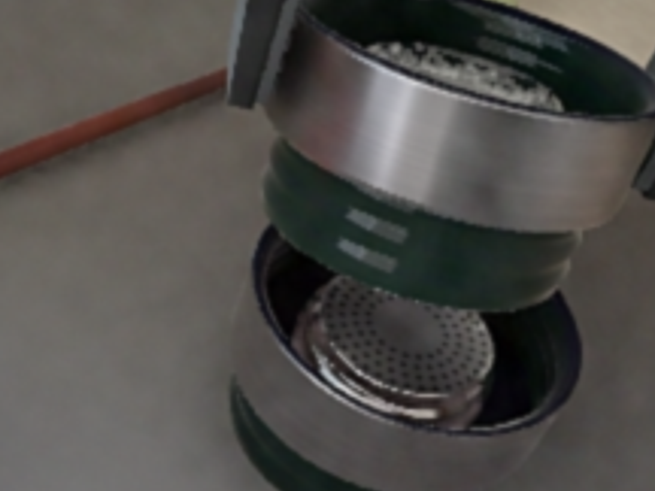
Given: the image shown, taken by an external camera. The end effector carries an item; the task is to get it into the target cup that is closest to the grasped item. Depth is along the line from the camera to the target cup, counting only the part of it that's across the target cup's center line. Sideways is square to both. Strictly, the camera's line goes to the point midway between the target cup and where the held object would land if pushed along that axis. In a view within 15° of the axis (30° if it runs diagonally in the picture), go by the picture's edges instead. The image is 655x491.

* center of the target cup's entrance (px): (420, 302)
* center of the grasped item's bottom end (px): (408, 233)
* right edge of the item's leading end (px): (556, 285)
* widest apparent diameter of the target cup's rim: 331 px
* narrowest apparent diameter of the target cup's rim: 208 px
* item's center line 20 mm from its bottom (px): (444, 133)
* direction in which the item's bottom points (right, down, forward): [-0.21, 0.77, 0.61]
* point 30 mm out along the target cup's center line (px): (483, 178)
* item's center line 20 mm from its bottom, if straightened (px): (449, 147)
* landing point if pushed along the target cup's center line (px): (391, 270)
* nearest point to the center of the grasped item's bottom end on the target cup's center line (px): (438, 265)
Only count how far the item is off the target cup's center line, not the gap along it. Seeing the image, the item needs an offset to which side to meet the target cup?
The right
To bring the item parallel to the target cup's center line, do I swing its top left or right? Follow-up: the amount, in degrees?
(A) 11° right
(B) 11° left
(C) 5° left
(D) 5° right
D
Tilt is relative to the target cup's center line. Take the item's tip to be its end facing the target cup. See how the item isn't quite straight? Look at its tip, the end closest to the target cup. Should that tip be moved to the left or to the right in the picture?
Left
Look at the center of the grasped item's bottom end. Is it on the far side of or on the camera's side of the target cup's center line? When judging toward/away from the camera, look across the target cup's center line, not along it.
far side
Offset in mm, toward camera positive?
-5.4 mm
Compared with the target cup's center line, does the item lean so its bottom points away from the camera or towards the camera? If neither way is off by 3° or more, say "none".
towards
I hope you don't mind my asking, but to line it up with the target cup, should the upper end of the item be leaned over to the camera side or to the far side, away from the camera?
Camera side
